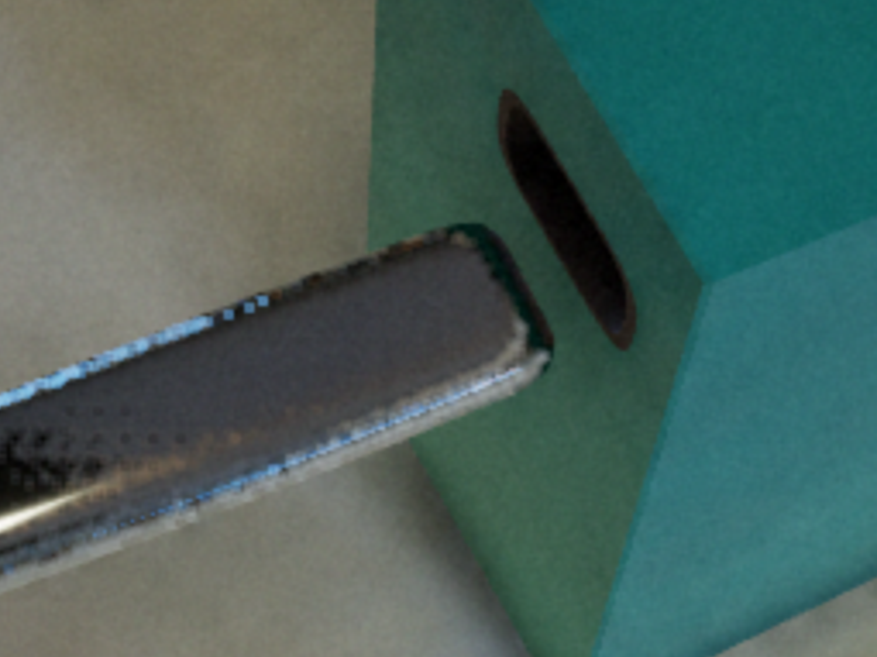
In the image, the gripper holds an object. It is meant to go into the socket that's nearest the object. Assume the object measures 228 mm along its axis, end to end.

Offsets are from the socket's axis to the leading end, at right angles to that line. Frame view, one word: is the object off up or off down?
down
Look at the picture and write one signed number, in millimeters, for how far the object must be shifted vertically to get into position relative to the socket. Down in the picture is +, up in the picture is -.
-4 mm
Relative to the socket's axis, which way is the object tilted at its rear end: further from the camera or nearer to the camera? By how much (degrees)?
Further, 5°
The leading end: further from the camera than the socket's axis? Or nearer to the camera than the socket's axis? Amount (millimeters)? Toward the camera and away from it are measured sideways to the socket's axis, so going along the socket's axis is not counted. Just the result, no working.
0 mm
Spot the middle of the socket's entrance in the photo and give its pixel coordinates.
(565, 220)
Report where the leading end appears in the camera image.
(528, 290)
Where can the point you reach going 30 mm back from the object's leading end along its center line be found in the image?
(161, 431)
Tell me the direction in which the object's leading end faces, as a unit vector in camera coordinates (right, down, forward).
[0.87, -0.40, 0.29]
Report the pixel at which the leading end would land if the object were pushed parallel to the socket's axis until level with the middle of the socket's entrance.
(584, 268)
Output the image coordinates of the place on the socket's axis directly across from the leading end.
(509, 242)
